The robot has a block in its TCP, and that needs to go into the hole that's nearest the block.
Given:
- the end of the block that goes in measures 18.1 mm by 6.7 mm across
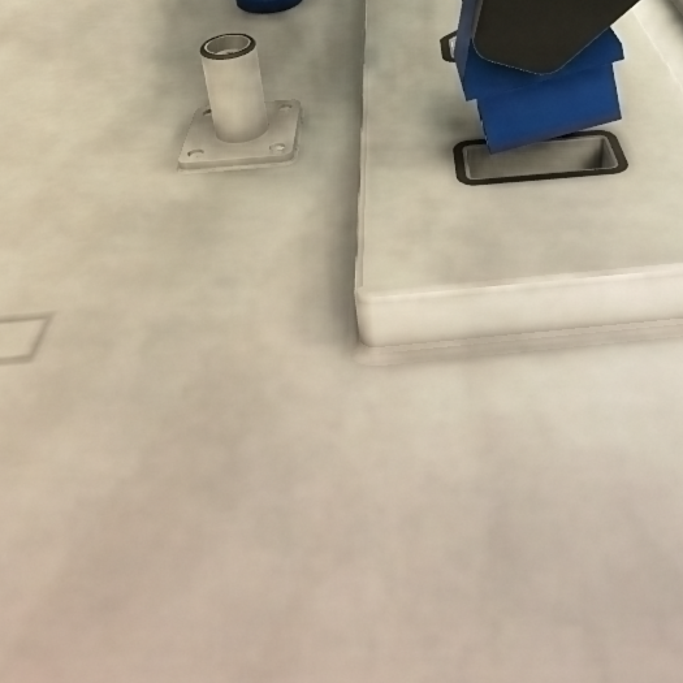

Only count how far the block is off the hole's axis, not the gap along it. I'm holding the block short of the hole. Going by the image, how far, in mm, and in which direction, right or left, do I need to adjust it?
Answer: 1.6 mm, left
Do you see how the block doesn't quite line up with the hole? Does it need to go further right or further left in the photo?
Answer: It needs to go further left.
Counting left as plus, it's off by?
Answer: -1.6 mm
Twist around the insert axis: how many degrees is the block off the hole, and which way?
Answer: 3°, counterclockwise
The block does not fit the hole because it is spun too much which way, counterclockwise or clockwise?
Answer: counterclockwise
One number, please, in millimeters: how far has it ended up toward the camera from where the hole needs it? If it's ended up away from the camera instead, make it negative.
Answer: -1.0 mm
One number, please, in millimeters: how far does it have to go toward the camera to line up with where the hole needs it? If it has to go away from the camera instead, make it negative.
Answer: +1.0 mm
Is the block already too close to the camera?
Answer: No
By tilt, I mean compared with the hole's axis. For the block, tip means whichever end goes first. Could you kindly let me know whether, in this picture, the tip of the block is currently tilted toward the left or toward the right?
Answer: The tip is tilted toward the right.
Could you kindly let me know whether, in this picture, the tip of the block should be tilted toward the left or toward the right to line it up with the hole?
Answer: The tip should be tilted toward the left.
